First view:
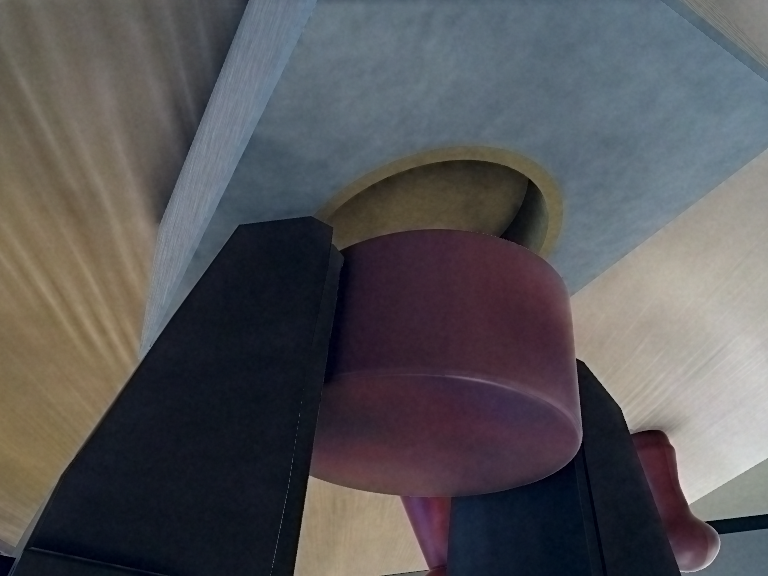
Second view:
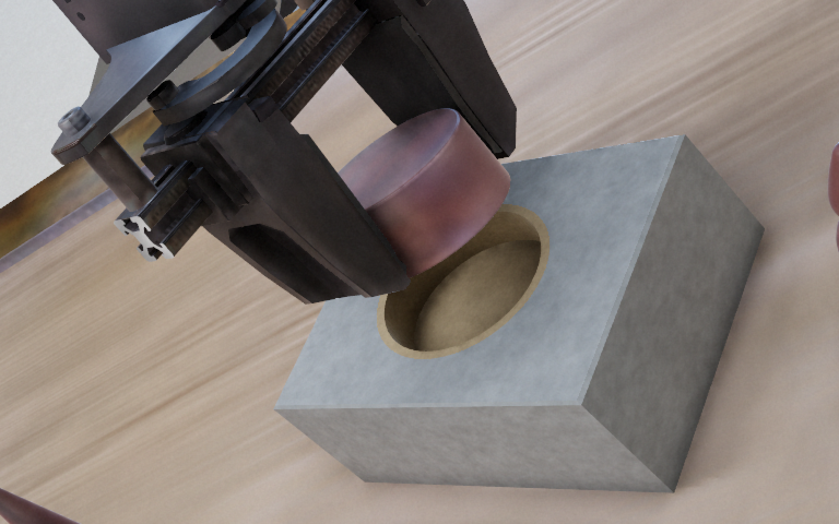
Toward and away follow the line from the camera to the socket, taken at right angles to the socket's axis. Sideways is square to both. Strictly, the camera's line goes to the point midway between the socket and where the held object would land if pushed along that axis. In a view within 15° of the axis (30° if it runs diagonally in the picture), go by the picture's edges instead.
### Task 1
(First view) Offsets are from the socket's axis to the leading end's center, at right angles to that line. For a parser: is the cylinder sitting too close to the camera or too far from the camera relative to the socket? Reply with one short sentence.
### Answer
It is too close to the camera.
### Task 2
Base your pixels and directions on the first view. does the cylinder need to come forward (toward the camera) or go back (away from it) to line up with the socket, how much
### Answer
back, 4.3 mm
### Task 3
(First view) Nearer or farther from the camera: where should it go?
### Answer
farther
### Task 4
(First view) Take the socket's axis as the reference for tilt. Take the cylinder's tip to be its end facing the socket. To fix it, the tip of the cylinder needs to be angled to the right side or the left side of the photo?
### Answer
It needs to be angled to the left side.
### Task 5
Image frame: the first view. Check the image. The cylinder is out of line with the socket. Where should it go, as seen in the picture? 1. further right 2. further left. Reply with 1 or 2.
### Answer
1
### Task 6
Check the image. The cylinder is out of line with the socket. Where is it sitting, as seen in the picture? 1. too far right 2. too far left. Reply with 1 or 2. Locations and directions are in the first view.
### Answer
2
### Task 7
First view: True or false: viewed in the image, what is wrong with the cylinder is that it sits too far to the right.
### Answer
False
